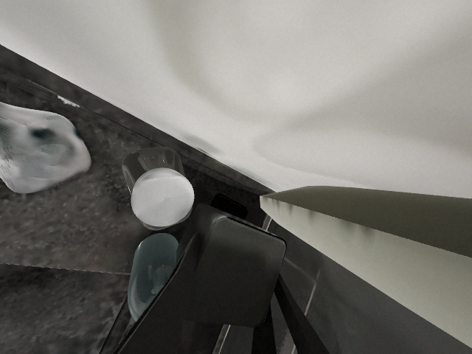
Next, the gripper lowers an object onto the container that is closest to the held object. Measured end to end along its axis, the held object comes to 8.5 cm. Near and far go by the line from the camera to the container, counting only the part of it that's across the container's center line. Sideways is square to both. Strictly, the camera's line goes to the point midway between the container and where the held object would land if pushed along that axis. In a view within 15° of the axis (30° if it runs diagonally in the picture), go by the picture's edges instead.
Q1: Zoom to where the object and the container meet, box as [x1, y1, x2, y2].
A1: [100, 134, 320, 354]
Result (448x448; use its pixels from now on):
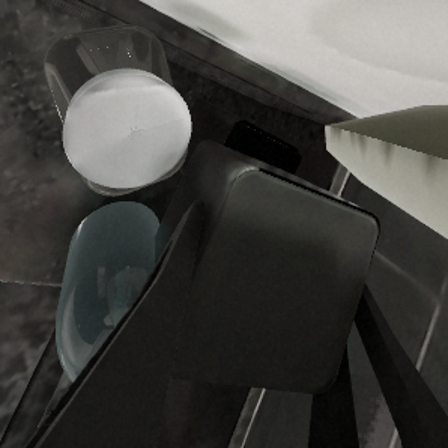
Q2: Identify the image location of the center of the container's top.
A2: [257, 177]
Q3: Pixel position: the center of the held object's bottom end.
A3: [228, 207]
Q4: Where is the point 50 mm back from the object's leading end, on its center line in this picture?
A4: [255, 242]
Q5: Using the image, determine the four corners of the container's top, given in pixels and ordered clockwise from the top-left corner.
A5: [245, 124], [303, 155], [268, 225], [203, 202]
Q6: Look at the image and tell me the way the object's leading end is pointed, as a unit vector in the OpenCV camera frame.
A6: [-0.40, 0.06, 0.92]
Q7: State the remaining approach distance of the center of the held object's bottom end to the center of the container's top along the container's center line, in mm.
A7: 30.5 mm
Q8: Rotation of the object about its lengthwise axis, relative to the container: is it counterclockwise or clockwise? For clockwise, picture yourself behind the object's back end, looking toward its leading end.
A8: Counterclockwise
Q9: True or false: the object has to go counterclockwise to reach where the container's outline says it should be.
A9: False.
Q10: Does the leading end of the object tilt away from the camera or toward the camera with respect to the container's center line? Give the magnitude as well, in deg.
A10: Away, 11°
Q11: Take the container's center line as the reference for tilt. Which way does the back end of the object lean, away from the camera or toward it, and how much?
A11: Toward the camera, 11 degrees.
